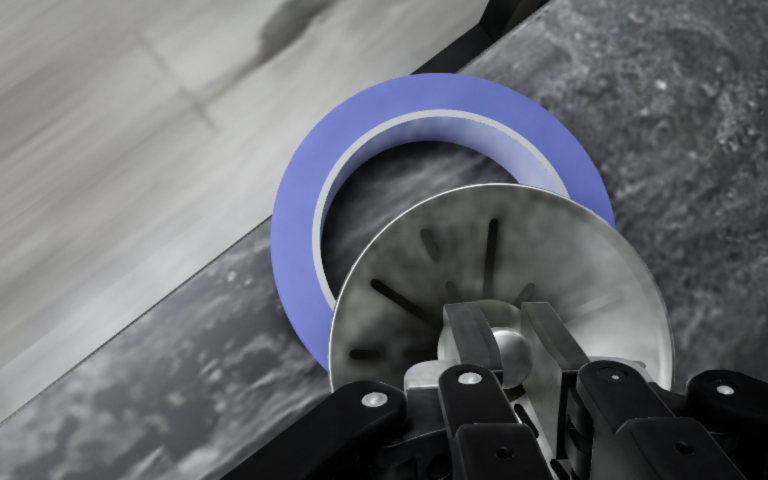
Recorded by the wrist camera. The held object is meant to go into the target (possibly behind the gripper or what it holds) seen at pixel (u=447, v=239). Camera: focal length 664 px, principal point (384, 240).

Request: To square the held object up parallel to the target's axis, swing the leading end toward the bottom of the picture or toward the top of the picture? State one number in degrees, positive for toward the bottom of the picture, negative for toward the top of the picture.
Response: 1

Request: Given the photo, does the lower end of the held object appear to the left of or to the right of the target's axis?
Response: Right

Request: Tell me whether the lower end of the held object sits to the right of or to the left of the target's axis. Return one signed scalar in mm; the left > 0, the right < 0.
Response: -7.3

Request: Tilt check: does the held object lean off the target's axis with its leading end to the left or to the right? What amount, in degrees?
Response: Right, 2°

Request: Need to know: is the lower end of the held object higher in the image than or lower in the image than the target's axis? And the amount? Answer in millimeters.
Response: Lower, 33.0 mm

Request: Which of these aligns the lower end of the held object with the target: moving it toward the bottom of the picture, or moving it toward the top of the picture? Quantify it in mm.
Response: Up, 33.0 mm

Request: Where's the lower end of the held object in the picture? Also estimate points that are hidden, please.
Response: (489, 351)

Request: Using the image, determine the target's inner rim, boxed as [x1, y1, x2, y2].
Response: [320, 116, 571, 368]

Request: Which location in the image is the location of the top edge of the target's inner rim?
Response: (446, 115)

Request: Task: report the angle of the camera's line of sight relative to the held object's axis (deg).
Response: 12°

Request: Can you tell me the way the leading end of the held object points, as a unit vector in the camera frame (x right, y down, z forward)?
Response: [-0.05, 0.13, 0.99]

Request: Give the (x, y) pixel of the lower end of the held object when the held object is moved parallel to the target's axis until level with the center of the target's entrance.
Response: (474, 351)
